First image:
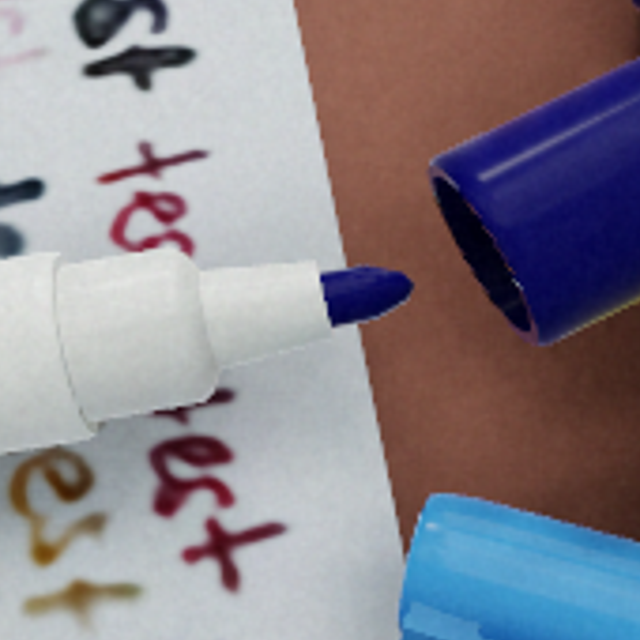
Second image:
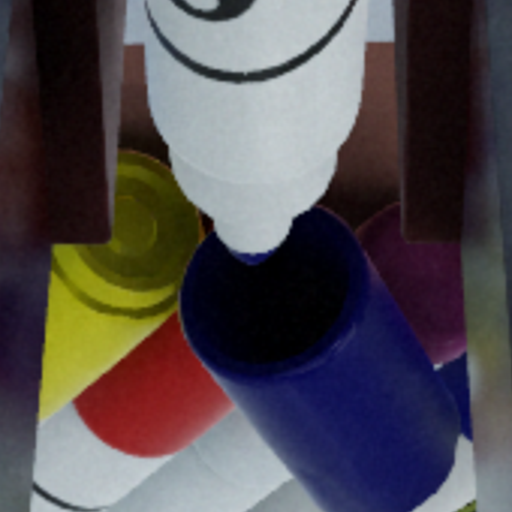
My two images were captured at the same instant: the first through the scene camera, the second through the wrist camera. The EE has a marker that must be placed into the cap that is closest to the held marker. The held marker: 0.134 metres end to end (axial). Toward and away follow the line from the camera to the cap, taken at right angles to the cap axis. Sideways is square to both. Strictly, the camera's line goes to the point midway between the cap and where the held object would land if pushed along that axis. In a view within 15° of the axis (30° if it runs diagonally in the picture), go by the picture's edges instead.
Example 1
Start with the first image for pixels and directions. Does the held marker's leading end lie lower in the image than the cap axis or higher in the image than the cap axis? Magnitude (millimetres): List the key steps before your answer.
Leading end at (415, 284), cap at (481, 254)
Gap along the axis ≈ 5.3 mm
Pushed straight in, it lands at (480, 253)
Its miss has a component of 1.3 px toward the top of the picture
Scale that way ≈ 13.37 px/mm
Offset = 1.3 / 13.37 = 0.1 mm
Answer: Higher, 0.1 mm

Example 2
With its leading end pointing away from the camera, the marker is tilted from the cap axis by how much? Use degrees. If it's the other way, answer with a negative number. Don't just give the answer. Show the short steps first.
If it were straight, the marker would be seen about 82° from end-on
It's seen about 90° from end-on
Its tail end leans 90 - 82 = 8° further from the camera, so its leading end points nearer to the camera
Answer: -8

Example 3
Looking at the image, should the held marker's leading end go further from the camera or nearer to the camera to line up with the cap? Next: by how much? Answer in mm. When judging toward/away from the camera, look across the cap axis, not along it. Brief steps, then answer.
The first image: leading end at (415, 284), cap at (481, 254)
The second image: leading end at (251, 256), cap at (270, 286)
Let g be the gap along the axis, d the offset away from the first image's camera, and s the offset downward in the first image
s ≈ -0.1 mm
In the first image it looks 5.3 mm out along the axis: 0.99 g + 0.17 d = 5.3
In the second image it looks 0.1 mm across the axis (right is positive): 0.85 d - 0.53 s = 0.1
Solving: g = 5.3 mm, d = 0.1 mm
Answer: Nearer, 0.1 mm

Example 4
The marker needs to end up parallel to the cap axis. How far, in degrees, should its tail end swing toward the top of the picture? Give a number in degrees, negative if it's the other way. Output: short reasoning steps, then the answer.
Leading end at (415, 284)
20 mm back along its center line: (159, 329)
If it were straight, that would be at (181, 398)
The difference has a component of 72.4 px toward the top of the picture
At about 12.71 px/mm, that's 72.4 / 12.71 = 5.7 mm
Its tail end leans asin(5.7 / 20) = 17° that way, so its leading end points toward the bottom of the picture
Answer: -17
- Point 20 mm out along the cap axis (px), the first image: (243, 369)
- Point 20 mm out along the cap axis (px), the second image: (192, 173)
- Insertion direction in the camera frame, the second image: [0.31, 0.60, 0.74]
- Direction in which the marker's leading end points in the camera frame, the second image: [0.00, 0.62, 0.79]
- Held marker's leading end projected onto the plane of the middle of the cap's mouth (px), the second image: (271, 285)
